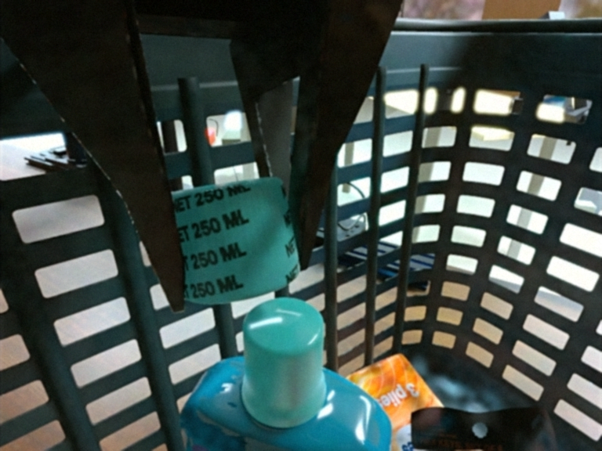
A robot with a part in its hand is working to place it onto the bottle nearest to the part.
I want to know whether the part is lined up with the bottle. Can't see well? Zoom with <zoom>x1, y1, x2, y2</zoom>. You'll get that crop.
<zoom>130, 130, 400, 400</zoom>
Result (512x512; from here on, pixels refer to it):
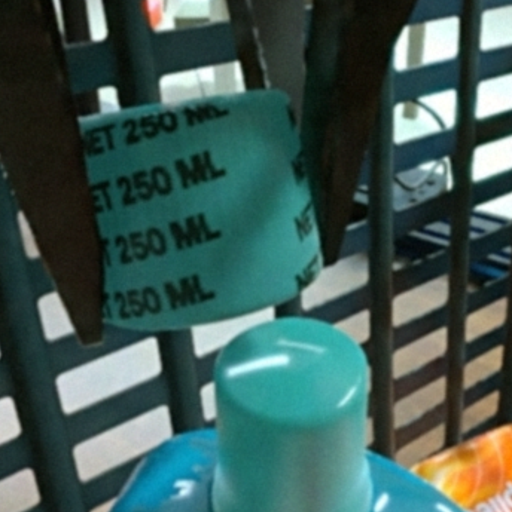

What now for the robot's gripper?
Tilt the part's top 7° to the right and 19° toward the viewer, pivoting on its bottom. Move the part 11.2 mm to the right and 2.1 mm toward the viewer. Then guide it straight on.
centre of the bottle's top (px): (290, 362)
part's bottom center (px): (213, 291)
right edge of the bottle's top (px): (366, 356)
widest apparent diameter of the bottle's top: 155 px
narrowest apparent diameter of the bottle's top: 107 px
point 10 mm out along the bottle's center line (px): (290, 311)
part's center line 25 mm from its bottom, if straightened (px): (201, 137)
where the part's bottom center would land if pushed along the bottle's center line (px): (218, 358)
